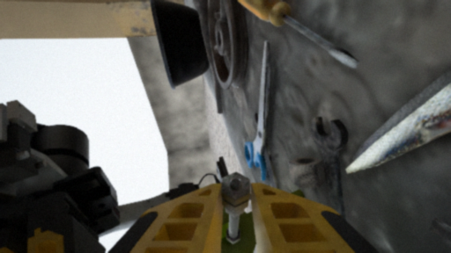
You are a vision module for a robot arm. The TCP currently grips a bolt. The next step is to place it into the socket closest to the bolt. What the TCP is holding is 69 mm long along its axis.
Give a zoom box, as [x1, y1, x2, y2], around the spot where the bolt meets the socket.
[200, 153, 300, 253]
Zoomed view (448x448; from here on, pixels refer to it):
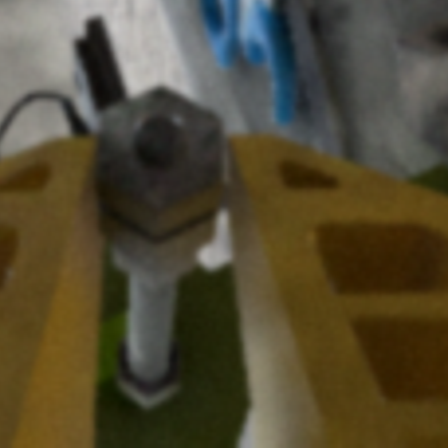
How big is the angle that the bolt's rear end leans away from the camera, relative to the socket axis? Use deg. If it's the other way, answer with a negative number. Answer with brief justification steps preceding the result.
Leading end at (148, 368)
50 mm back along its center line: (155, 220)
If it were straight, that would be at (155, 229)
The difference has a component of 9.5 px away from the camera
At about 8.42 px/mm, that's 9.5 / 8.42 = 1.1 mm
Its rear end leans asin(1.1 / 50) = 1° that way, so its leading end points towards the camera
So: 1
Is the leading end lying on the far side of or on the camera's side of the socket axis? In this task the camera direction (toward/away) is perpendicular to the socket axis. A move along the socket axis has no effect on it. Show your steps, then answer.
Leading end at (148, 368), socket at (129, 358)
Gap along the axis ≈ 6.1 mm
Pushed straight in, it lands at (147, 381)
Its miss has a component of 21.8 px towards the camera
Scale that way ≈ 6.76 px/mm
Offset = 21.8 / 6.76 = 3.2 mm
So: Camera's side
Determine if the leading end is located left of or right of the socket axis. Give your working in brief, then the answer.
Leading end at (148, 368), socket at (129, 358)
Gap along the axis ≈ 6.1 mm
Pushed straight in, it lands at (147, 381)
Its miss has a component of 18.7 px right
Scale that way ≈ 6.12 px/mm
Offset = 18.7 / 6.12 = 3.1 mm
So: Right
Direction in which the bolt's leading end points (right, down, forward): [0.01, 0.74, 0.68]
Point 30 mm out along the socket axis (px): (130, 287)
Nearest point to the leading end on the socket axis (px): (129, 345)
